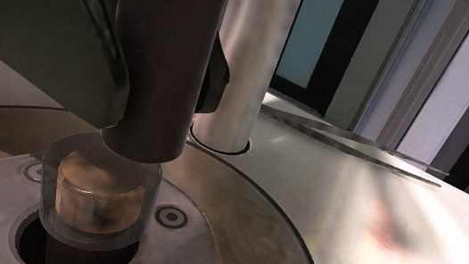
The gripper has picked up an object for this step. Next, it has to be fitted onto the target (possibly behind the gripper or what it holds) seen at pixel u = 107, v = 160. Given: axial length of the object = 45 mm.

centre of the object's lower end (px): (143, 141)
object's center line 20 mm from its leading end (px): (160, 59)
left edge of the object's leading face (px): (99, 132)
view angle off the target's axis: 53°
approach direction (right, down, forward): [-0.38, 0.75, 0.54]
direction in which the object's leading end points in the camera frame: [-0.39, 0.75, 0.54]
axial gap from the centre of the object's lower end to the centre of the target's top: 5.8 mm
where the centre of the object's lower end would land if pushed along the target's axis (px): (139, 161)
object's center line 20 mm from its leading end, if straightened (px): (160, 59)

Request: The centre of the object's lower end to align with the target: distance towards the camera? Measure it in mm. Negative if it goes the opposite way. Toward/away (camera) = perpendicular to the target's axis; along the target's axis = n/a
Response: +1.8

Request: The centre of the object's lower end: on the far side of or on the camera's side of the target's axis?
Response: far side

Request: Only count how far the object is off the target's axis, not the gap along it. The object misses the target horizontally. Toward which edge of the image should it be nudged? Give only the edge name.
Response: left

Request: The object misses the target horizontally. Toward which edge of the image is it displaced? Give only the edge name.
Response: right

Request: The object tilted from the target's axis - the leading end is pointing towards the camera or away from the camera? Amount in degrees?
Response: 0°
